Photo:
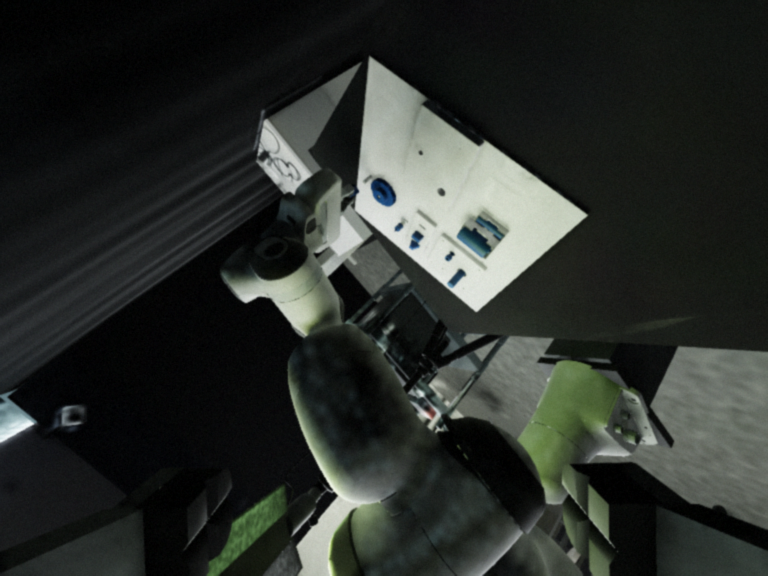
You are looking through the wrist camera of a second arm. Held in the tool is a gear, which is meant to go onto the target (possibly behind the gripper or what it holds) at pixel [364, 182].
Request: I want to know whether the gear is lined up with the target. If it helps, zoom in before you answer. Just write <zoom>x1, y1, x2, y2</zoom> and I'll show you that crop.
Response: <zoom>320, 130, 420, 230</zoom>
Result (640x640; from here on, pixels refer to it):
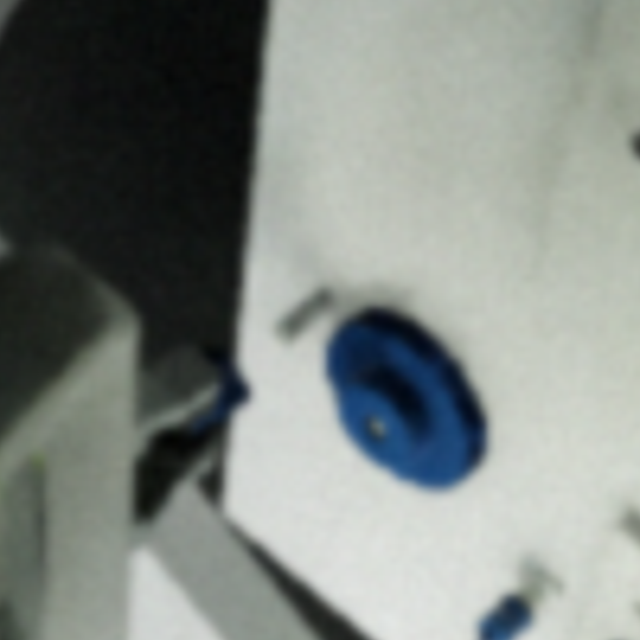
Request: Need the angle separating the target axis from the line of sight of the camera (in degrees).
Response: 59.2
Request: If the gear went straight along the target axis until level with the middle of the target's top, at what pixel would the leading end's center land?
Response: [268, 341]
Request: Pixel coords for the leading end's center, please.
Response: [226, 374]
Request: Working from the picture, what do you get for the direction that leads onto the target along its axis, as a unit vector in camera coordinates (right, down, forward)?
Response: [0.66, -0.65, 0.38]
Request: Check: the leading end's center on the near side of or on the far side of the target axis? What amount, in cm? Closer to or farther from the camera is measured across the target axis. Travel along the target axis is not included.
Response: Can't tell exactly from this view: somewhere between 0.30 cm to the near side and 1.30 cm to the far side. I'd look again from closer, or from another side.
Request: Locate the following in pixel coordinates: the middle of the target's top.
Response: [282, 333]
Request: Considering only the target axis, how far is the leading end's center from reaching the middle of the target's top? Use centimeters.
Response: 1.98 cm
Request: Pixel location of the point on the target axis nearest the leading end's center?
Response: [239, 367]
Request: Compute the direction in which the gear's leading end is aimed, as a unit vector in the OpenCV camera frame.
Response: [0.65, -0.66, 0.37]
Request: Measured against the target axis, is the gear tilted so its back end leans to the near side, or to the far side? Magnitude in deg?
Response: 0.2 degrees to the far side
